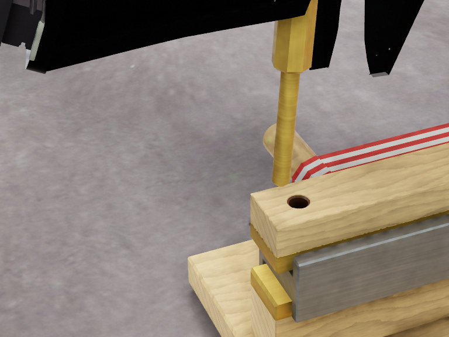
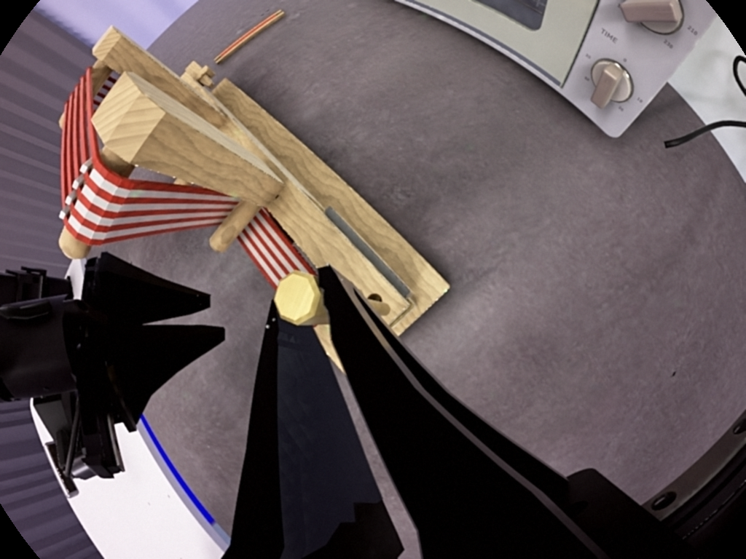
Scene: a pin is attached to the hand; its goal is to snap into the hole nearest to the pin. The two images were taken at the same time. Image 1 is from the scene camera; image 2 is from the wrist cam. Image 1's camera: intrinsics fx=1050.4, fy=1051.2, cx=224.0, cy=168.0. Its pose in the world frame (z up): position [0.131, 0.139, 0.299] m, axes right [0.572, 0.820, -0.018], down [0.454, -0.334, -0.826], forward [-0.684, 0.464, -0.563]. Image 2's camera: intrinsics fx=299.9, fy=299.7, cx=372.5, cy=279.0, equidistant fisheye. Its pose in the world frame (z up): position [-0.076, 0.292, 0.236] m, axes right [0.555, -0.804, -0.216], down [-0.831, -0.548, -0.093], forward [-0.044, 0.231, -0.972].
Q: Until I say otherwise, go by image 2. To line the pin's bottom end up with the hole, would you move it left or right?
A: Left
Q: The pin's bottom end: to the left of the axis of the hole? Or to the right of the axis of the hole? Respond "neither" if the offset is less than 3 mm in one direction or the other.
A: Right
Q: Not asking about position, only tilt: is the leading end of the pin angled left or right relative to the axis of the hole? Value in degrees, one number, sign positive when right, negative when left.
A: 4.9
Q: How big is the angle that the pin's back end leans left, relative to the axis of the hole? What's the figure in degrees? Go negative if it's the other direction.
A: 4.9
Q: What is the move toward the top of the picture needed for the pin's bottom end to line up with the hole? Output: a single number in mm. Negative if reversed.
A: 4.2
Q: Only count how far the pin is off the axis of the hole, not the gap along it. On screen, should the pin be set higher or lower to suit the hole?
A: higher
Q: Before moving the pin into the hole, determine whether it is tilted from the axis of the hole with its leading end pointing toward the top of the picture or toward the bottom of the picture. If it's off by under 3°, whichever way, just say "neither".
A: neither
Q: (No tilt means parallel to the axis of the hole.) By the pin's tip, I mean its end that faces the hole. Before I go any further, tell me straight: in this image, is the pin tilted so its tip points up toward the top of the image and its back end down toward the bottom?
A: No
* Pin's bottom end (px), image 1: (280, 184)
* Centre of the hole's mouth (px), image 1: (298, 201)
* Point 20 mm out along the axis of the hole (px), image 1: (299, 151)
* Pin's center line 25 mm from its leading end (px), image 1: (286, 116)
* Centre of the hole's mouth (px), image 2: (374, 301)
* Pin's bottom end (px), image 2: (384, 309)
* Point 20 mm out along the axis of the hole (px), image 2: (364, 299)
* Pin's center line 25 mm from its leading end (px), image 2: (367, 307)
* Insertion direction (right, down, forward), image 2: [0.22, 0.09, 0.97]
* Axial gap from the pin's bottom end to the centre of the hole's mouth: 10.8 mm
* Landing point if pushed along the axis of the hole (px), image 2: (388, 309)
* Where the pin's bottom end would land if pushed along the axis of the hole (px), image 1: (280, 210)
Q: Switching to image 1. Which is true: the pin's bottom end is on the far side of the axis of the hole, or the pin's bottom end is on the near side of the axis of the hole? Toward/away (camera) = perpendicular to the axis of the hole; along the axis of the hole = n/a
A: Near side
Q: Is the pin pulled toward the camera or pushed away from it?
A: pulled
